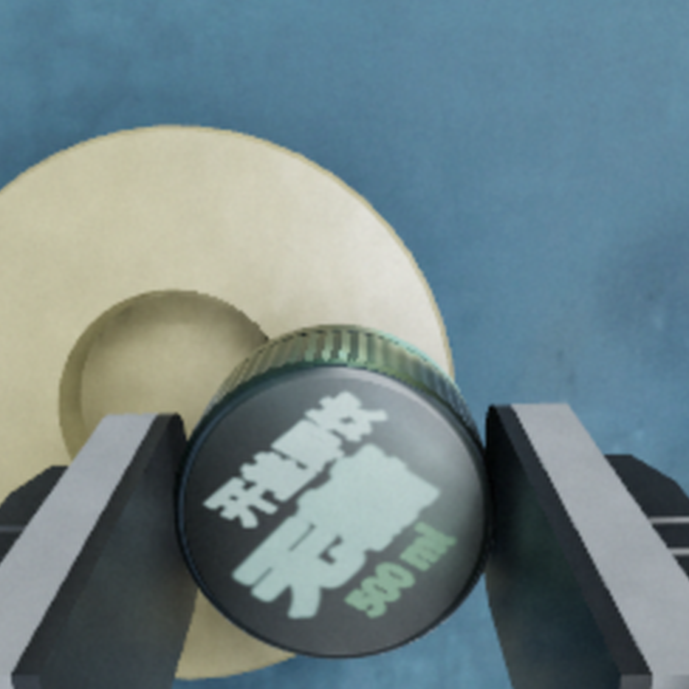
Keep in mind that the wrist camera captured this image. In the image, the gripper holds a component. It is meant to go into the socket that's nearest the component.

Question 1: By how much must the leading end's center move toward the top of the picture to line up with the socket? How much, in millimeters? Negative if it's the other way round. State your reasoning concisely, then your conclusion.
Leading end at (337, 457), socket at (173, 407)
Gap along the axis ≈ 18.6 mm
Pushed straight in, it lands at (337, 427)
Its miss has a component of 17.8 px toward the bottom of the picture
Scale that way ≈ 7.28 px/mm
Offset = 17.8 / 7.28 = 2.4 mm
Final answer: 2.4
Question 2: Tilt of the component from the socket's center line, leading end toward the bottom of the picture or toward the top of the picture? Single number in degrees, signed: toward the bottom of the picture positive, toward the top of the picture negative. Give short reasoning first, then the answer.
Leading end at (337, 457)
10 mm back along its center line: (336, 495)
If it were straight, that would be at (337, 479)
The difference has a component of 16.5 px toward the bottom of the picture
At about 9.99 px/mm, that's 16.5 / 9.99 = 1.7 mm
Its rear end leans asin(1.7 / 10) = 10° that way, so its leading end points toward the top of the picture
Final answer: -10
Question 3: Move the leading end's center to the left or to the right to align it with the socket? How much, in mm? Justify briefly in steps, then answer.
Leading end at (337, 457), socket at (173, 407)
Gap along the axis ≈ 18.6 mm
Pushed straight in, it lands at (337, 427)
Its miss has a component of 163.9 px to the right
Scale that way ≈ 7.29 px/mm
Offset = 163.9 / 7.29 = 22.5 mm
Final answer: 22.5 mm left
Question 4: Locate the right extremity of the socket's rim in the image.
(292, 408)
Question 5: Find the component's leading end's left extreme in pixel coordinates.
(201, 455)
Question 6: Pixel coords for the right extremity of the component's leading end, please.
(477, 459)
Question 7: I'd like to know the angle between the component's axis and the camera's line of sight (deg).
22
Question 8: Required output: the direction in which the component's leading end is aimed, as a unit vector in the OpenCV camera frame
[0.07, -0.21, 0.98]
